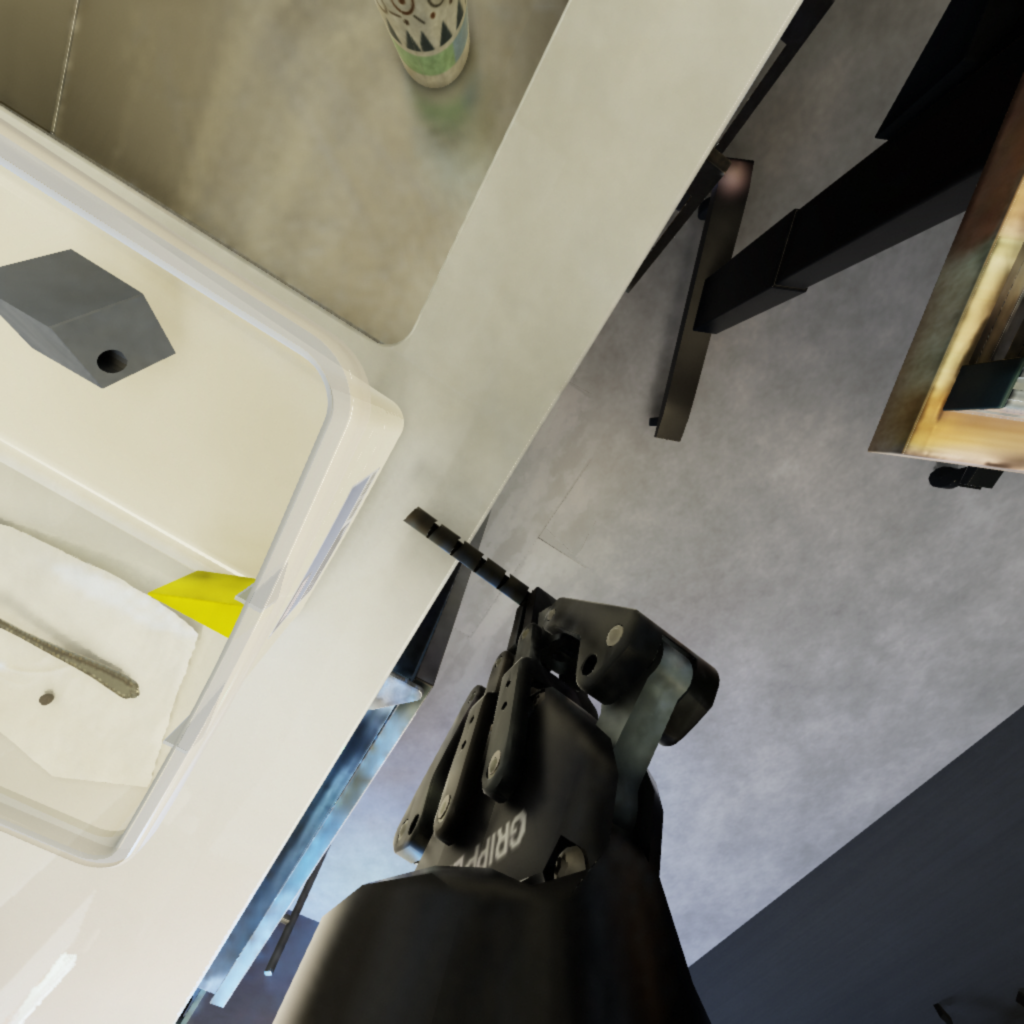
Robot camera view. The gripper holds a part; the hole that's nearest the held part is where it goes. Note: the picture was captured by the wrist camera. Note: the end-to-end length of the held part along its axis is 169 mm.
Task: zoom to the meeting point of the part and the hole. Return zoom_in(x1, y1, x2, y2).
zoom_in(40, 230, 520, 710)
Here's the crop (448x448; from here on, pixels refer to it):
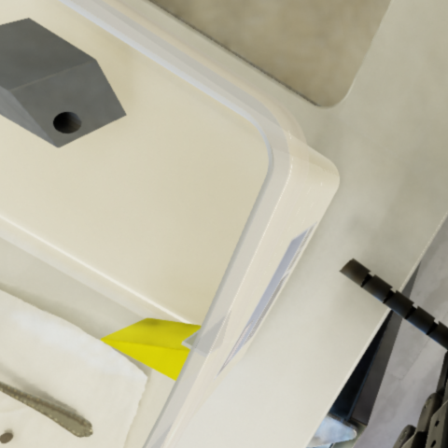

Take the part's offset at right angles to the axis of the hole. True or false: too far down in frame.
False

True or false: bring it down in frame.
True
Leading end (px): (345, 263)

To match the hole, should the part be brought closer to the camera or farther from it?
Closer

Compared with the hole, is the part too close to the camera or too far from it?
Too far

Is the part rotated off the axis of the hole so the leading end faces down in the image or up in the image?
Up

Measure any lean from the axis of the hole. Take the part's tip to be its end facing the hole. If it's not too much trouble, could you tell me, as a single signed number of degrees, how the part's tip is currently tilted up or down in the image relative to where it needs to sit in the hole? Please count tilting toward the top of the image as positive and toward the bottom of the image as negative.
+5°
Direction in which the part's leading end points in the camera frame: [-0.80, -0.60, -0.07]
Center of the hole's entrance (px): (68, 122)
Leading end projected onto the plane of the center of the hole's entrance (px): (92, 112)
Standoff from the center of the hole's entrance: 148 mm
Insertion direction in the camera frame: [-0.84, -0.53, -0.11]

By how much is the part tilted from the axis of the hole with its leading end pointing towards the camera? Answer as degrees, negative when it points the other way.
-1
